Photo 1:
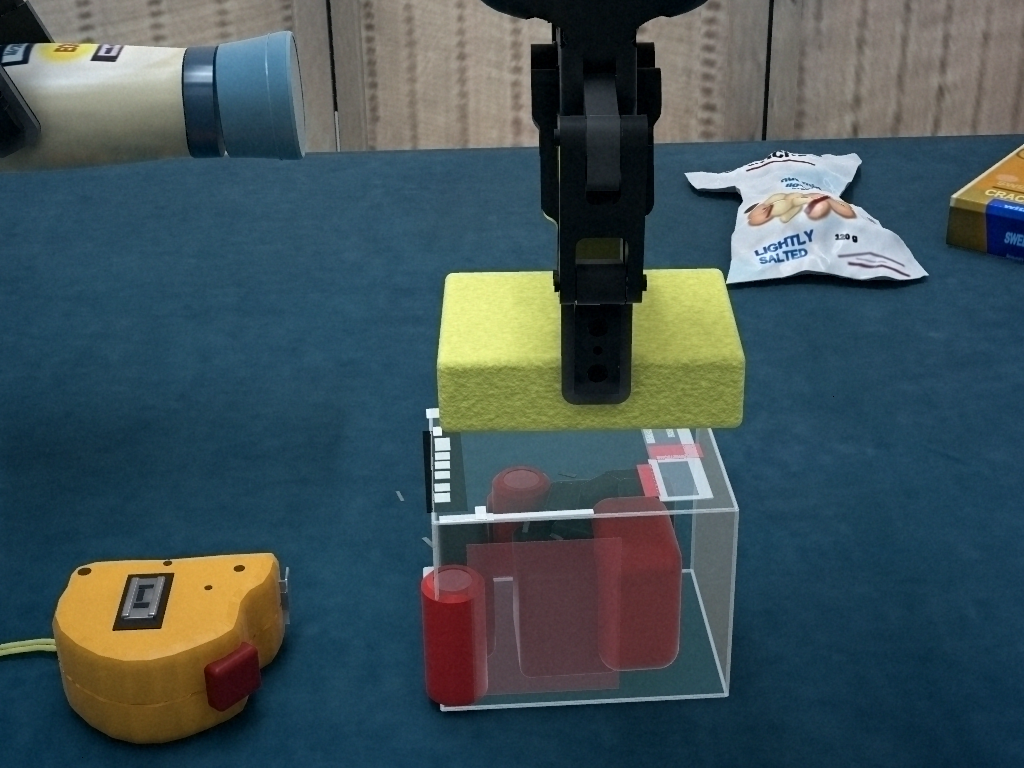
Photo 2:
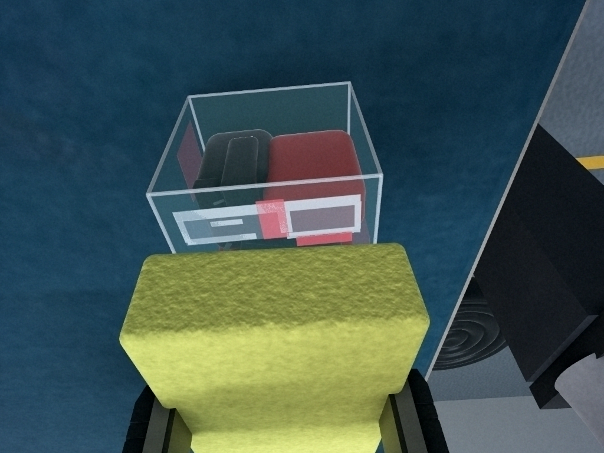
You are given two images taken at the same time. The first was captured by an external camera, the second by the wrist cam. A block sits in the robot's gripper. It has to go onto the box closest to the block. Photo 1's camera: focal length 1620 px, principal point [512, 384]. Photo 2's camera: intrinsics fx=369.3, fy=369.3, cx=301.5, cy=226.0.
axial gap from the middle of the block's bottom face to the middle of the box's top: 29.3 mm
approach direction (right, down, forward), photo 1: [0.02, 0.89, 0.46]
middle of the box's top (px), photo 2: [280, 282]
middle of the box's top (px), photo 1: [571, 454]
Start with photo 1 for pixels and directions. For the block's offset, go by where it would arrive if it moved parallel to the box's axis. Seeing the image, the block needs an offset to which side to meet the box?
The left
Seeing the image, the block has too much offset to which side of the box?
The right
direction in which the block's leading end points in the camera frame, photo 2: [-0.06, -0.69, 0.73]
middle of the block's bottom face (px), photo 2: [283, 338]
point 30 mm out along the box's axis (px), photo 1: [571, 378]
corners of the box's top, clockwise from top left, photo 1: [421, 407], [701, 395], [741, 508], [424, 523]
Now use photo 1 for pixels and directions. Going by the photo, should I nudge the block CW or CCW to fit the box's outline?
Nudge it 3.7° CCW.
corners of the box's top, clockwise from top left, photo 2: [142, 194], [385, 174], [368, 338], [215, 350]
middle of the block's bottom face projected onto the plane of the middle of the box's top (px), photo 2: [282, 274]
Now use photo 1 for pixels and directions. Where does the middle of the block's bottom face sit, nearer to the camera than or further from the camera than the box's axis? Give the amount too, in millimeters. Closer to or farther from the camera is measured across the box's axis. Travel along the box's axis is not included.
0.9 mm nearer
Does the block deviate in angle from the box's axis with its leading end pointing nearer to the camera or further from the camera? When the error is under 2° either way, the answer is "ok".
ok
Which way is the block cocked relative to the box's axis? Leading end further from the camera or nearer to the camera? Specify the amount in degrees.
1.0° further
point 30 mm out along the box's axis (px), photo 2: [280, 347]
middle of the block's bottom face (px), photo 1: [587, 381]
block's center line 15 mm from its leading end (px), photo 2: [284, 379]
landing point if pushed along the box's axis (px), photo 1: [586, 456]
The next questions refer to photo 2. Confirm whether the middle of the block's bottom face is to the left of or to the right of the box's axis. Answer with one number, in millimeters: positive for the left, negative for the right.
-0.9
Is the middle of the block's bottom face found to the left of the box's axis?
no
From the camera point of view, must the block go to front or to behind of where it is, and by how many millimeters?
To behind, 5.3 mm
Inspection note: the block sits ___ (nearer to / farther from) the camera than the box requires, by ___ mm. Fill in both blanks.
Nearer to, 5.3 mm
